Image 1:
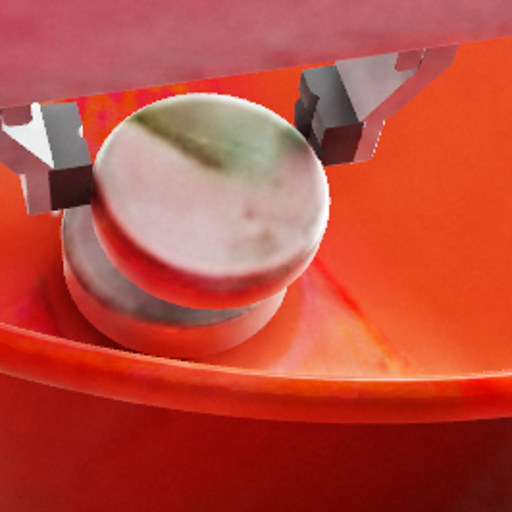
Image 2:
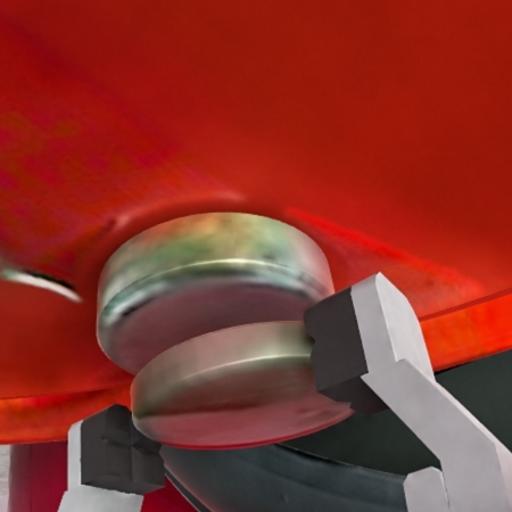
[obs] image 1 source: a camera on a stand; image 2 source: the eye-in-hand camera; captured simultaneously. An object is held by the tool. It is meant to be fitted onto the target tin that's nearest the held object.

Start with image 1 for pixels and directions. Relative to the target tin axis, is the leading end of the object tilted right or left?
Left
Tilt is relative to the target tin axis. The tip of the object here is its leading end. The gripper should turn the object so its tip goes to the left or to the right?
So the tip goes to the right.
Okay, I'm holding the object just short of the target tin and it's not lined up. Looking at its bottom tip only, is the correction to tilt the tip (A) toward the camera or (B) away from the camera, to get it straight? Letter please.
A
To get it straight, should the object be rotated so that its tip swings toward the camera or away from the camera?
Toward the camera
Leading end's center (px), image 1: (208, 206)
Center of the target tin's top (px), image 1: (180, 227)
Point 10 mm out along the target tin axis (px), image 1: (181, 202)
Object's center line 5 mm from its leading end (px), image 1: (210, 195)
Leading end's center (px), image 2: (251, 378)
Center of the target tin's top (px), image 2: (219, 337)
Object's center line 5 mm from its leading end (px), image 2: (255, 399)
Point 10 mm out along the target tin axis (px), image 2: (222, 376)
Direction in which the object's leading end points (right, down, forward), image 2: [-0.15, -0.91, 0.38]
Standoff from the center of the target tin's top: 11.5 mm
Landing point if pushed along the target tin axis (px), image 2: (246, 334)
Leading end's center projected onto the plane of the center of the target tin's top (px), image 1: (205, 235)
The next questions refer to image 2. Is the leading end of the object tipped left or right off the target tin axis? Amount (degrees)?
3 deg left
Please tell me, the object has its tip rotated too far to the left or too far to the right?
Too far to the left.
